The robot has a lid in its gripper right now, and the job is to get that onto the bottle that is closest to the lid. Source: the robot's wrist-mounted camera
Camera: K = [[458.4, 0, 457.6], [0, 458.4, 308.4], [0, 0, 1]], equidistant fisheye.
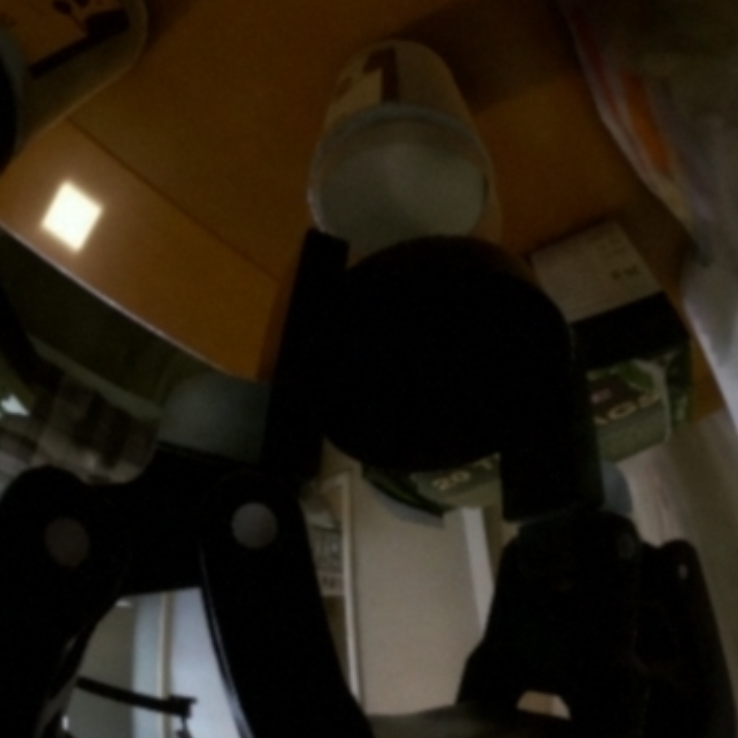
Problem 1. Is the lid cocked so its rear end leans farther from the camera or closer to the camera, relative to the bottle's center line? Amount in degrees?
9° closer

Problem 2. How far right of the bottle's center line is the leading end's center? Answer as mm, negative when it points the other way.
3

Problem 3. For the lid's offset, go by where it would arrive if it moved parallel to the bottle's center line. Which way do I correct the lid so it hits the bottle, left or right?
left

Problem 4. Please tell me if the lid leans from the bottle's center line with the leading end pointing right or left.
left

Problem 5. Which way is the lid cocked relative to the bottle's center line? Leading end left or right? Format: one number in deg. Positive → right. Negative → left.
-7

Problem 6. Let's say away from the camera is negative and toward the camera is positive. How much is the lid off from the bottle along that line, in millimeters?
-10 mm

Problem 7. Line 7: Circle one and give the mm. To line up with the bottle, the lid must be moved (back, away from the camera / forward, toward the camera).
Forward, toward the camera, 10 mm
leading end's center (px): [432, 346]
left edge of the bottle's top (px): [308, 210]
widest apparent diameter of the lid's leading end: 246 px
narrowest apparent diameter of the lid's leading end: 189 px
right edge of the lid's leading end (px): [547, 323]
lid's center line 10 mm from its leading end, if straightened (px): [438, 391]
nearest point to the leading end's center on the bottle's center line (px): [411, 308]
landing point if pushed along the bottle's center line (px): [418, 234]
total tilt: 12°
